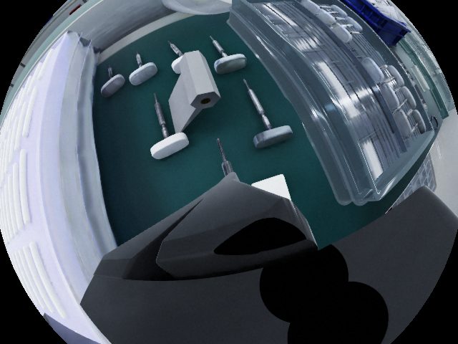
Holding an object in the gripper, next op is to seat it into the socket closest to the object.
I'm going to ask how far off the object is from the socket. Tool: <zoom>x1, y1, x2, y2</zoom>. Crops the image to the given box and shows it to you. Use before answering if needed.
<zoom>140, 80, 260, 200</zoom>
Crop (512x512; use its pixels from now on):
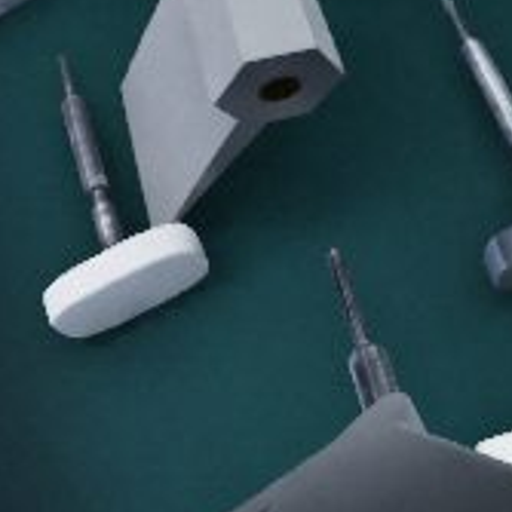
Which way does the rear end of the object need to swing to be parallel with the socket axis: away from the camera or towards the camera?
away
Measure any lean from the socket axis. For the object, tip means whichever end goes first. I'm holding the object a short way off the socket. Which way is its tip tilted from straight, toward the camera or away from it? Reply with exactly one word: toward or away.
away
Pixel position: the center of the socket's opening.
(279, 89)
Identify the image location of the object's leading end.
(332, 250)
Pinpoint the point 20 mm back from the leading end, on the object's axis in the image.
(368, 360)
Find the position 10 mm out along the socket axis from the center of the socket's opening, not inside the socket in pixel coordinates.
(295, 136)
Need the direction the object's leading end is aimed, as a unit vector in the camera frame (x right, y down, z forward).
[-0.29, -0.90, 0.31]
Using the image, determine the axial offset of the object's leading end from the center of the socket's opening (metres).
0.0301 m
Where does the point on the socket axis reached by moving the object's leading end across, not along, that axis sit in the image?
(330, 243)
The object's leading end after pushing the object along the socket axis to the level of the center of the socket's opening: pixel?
(283, 99)
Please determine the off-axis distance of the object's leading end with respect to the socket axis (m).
0.0035 m
